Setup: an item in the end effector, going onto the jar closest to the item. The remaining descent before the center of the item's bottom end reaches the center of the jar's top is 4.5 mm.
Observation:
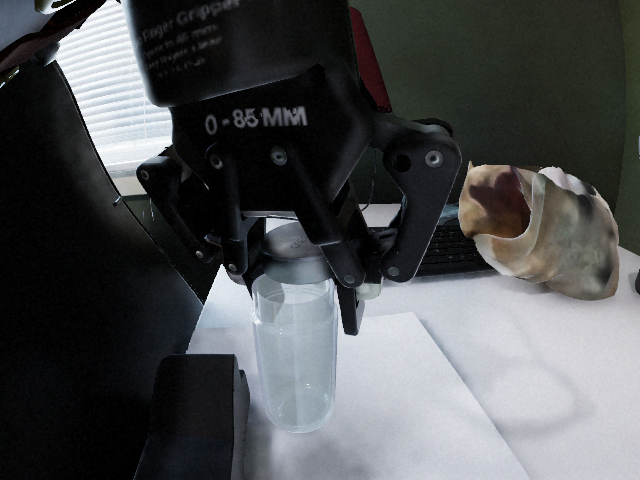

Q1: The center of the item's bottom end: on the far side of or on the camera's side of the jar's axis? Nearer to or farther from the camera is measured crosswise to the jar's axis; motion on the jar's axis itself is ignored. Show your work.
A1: Leading end at (306, 260), jar at (292, 284)
Gap along the axis ≈ 4.5 mm
Pushed straight on, it lands at (306, 269)
Its miss has a component of 14.9 px away from the camera
Scale that way ≈ 0.92 px/mm
Offset = 14.9 / 0.92 = 16.2 mm
Final answer: far side

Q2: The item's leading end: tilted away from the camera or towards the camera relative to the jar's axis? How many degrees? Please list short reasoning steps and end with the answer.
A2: If it were straight, the item would be seen about 66° from end-on
It's seen about 62° from end-on
Its top leans 66 - 62 = 4° towards the camera, so its leading end points away from the camera
Final answer: away, 4°

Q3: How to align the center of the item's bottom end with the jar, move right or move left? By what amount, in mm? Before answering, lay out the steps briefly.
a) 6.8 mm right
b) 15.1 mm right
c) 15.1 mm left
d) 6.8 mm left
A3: Leading end at (306, 260), jar at (292, 284)
Gap along the axis ≈ 4.5 mm
Pushed straight on, it lands at (306, 269)
Its miss has a component of 14.1 px right
Scale that way ≈ 2.06 px/mm
Offset = 14.1 / 2.06 = 6.8 mm
Final answer: d

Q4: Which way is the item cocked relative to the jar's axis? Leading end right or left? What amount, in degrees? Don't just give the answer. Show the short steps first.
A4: Leading end at (306, 260)
10 mm back along its center line: (304, 243)
If it were straight, that would be at (305, 242)
The difference has a component of 2.0 px left
At about 2.03 px/mm, that's 2.0 / 2.03 = 1.0 mm
Its top leans asin(1.0 / 10) = 6° that way, so its leading end points right
Final answer: right, 6°
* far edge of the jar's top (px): (293, 266)
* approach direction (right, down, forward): [0.00, 0.94, 0.34]
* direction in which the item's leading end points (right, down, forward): [0.09, 0.90, 0.42]
